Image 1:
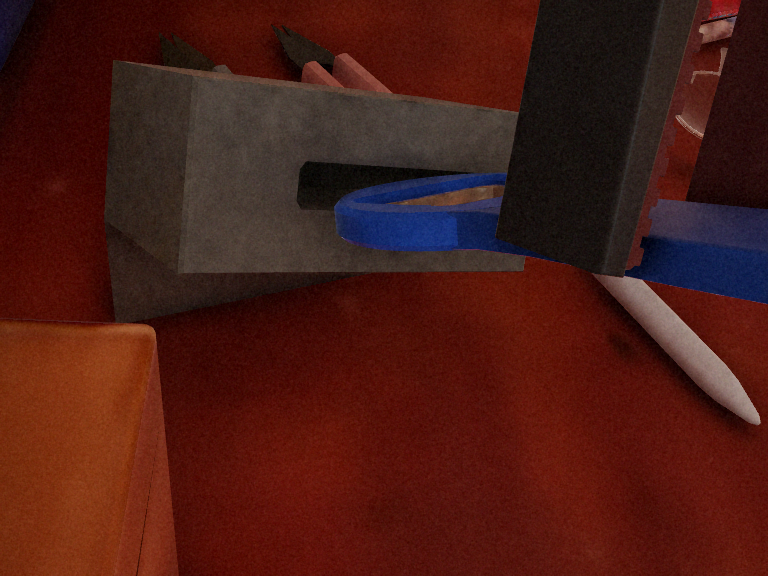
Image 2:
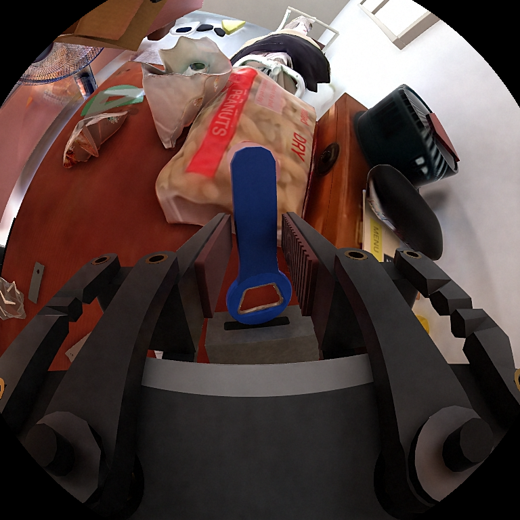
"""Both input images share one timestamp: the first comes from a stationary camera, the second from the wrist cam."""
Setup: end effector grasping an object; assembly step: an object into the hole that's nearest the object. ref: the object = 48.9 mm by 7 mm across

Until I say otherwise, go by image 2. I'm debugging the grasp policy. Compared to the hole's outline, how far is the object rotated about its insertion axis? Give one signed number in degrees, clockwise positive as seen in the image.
-11°

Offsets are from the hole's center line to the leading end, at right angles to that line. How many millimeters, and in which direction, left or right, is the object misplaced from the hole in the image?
3.5 mm, right

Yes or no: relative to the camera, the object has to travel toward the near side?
Yes

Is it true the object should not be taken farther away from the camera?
Yes

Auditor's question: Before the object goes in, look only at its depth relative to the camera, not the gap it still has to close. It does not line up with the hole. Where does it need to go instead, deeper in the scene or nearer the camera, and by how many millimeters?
Nearer the camera, 2.0 mm

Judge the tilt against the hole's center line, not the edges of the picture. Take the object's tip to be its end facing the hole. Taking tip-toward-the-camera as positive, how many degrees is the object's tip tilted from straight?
-6 degrees

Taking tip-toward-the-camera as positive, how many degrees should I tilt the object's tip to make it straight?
6 degrees

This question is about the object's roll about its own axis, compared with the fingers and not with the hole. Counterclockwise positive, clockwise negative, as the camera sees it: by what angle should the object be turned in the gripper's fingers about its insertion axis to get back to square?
-17°

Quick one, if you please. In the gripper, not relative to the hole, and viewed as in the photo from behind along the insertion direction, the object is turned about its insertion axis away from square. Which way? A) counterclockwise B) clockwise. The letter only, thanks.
A
